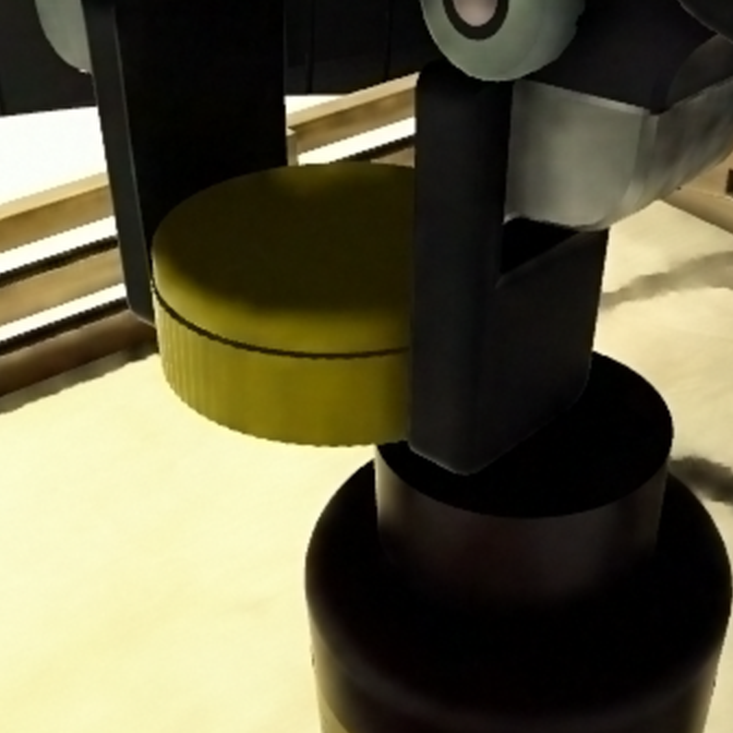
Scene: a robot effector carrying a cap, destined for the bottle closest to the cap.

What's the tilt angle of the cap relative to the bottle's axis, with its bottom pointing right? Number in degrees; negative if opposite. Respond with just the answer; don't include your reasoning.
-2
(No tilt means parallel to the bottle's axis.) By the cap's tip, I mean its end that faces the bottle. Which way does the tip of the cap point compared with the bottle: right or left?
Left
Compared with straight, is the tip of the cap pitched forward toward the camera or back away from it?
The tip is pitched forward toward the camera.
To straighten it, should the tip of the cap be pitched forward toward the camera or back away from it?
The tip should be pitched back away from the camera.
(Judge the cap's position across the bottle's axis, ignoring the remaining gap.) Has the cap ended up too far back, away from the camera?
Yes
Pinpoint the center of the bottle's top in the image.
(520, 419)
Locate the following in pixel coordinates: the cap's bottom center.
(341, 348)
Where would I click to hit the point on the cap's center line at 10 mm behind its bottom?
(339, 265)
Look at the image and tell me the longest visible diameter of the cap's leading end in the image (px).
358
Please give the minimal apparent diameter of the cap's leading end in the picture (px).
178
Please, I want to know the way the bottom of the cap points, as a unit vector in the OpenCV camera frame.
[0.02, 0.79, 0.61]
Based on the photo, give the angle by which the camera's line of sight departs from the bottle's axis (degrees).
53
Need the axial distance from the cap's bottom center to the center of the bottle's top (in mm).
4.7
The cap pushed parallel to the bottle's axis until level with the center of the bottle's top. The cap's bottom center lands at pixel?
(343, 382)
